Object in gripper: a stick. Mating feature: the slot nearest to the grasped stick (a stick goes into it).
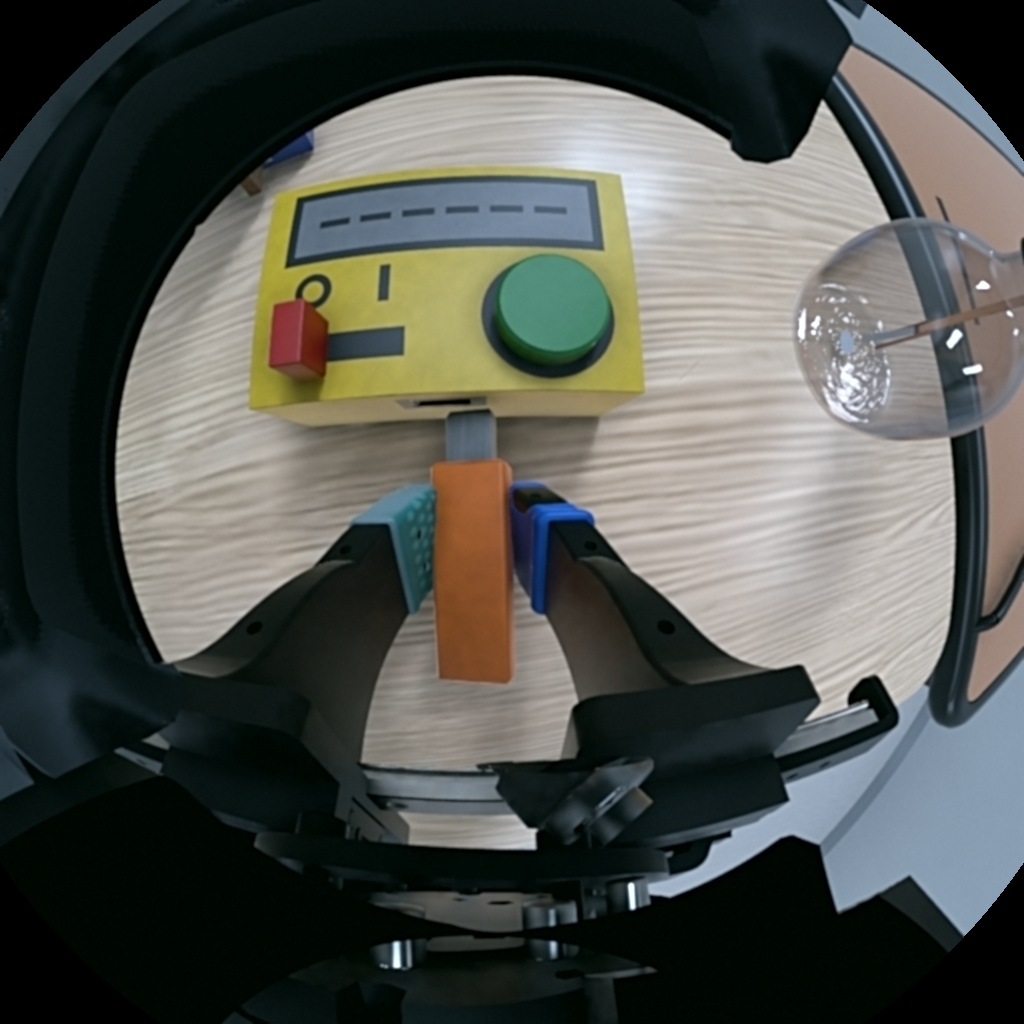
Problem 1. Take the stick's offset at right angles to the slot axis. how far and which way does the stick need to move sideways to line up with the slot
7.7 mm left
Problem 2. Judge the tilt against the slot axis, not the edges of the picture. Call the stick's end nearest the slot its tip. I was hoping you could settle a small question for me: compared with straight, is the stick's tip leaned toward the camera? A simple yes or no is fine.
No
